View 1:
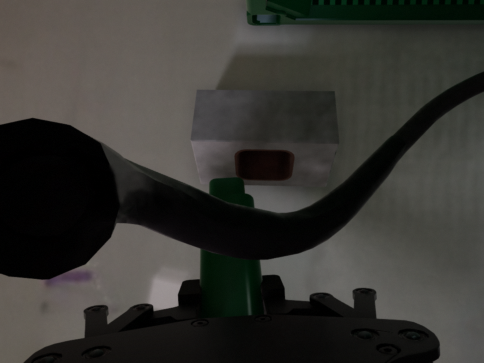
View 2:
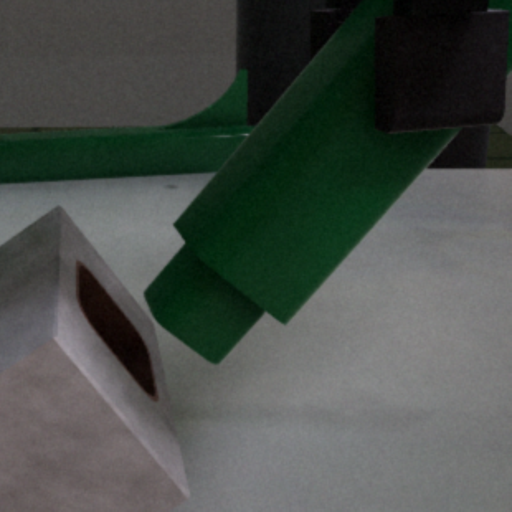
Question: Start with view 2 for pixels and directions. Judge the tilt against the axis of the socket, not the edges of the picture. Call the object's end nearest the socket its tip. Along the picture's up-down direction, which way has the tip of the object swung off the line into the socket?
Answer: Downward
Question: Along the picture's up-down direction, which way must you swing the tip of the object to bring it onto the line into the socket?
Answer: Upward
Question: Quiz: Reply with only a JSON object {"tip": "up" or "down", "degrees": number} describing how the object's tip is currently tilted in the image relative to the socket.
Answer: {"tip": "down", "degrees": 16}
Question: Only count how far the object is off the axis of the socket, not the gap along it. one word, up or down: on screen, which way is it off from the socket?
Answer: down
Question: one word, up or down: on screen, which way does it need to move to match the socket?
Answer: up
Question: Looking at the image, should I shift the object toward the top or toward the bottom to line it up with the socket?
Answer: Shift it toward the top of the image.
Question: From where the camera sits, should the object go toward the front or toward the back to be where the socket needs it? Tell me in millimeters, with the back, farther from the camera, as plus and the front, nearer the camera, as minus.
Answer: +15.9 mm
